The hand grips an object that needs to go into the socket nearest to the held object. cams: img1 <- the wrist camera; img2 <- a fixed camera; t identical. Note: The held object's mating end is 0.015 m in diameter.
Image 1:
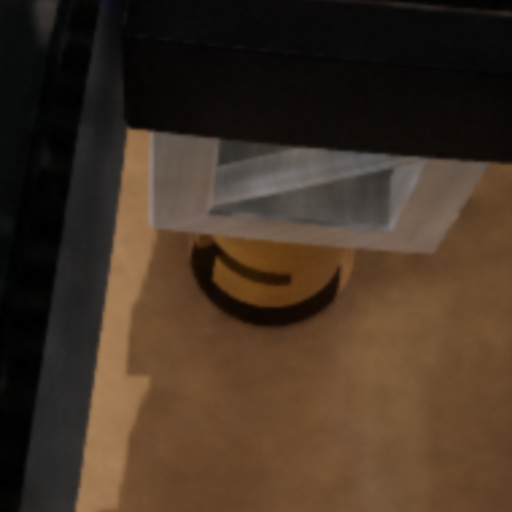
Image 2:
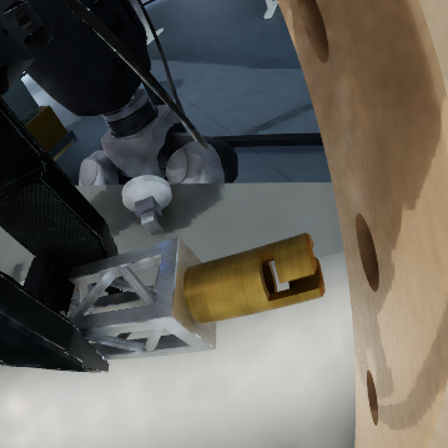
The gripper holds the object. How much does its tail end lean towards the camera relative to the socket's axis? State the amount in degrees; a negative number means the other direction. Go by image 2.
-7
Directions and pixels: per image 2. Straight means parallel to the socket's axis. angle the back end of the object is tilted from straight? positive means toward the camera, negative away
-7°
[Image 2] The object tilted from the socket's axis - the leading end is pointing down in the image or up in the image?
Up
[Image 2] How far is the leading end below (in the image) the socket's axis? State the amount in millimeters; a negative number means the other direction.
-0.4
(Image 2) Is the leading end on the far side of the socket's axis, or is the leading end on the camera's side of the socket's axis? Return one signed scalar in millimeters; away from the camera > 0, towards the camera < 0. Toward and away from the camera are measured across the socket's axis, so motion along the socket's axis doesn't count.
-1.9
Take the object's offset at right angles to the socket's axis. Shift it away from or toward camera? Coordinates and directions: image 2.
Away
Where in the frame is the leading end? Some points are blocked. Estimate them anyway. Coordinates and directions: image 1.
(270, 239)
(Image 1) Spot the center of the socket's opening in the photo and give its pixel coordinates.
(271, 246)
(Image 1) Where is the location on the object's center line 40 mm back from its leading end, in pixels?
(317, 58)
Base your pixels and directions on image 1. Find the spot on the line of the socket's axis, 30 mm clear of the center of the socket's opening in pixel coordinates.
(291, 178)
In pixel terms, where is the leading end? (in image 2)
(317, 263)
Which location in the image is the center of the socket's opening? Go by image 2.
(366, 252)
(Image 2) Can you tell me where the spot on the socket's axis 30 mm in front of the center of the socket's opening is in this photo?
(242, 282)
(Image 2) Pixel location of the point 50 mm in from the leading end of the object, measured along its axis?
(134, 307)
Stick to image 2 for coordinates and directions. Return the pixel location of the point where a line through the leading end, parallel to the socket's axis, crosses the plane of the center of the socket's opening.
(368, 250)
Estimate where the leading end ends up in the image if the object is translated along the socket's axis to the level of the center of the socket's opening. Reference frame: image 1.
(263, 261)
